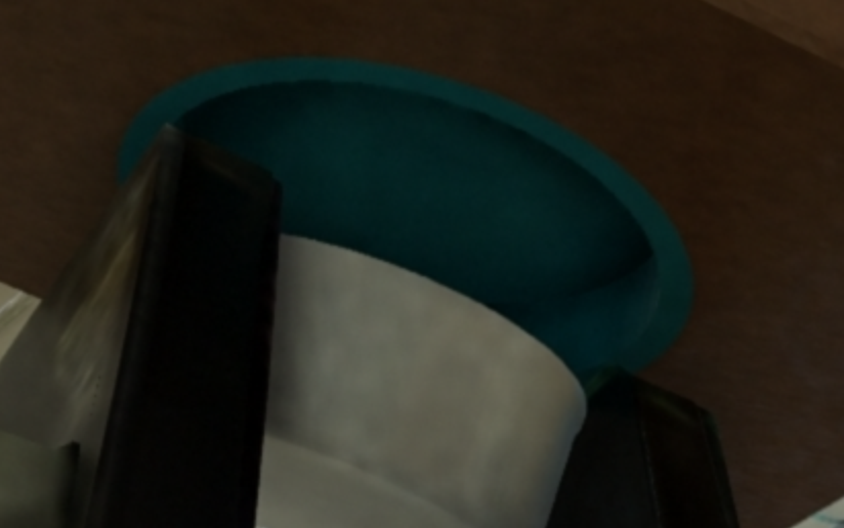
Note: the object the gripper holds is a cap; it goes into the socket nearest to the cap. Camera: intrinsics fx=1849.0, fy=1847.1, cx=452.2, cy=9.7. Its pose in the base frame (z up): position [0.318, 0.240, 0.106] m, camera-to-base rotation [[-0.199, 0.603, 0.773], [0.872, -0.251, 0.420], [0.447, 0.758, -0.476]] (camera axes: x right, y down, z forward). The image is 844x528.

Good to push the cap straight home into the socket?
No. Tilt the cap's back end 4.1 deg right and 11.3 deg toward the camera, pivoting on its leading end. Shift the cap 3.0 mm toward the camera. Then guide it straight in.
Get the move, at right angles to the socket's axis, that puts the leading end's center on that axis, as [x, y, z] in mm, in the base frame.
[-3.0, 0.1, 0.1]
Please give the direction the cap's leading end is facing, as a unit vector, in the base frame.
[-0.20, 0.68, -0.70]
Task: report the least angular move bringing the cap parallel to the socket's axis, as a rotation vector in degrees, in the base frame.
[-4, -9, -7]
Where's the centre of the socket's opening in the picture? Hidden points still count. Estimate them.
(399, 245)
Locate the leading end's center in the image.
(370, 335)
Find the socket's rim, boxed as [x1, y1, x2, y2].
[149, 80, 659, 383]
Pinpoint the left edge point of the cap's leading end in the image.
(159, 257)
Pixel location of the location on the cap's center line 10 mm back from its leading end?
(313, 489)
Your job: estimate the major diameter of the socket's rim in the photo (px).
526 px
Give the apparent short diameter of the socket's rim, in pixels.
275 px
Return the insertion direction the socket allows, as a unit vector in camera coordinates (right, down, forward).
[0.22, -0.74, 0.63]
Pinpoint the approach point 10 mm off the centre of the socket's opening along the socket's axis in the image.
(359, 386)
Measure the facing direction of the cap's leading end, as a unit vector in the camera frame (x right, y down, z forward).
[0.32, -0.82, 0.47]
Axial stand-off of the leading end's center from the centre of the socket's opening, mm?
4.9 mm
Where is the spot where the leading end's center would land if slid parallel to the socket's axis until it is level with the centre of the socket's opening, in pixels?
(390, 269)
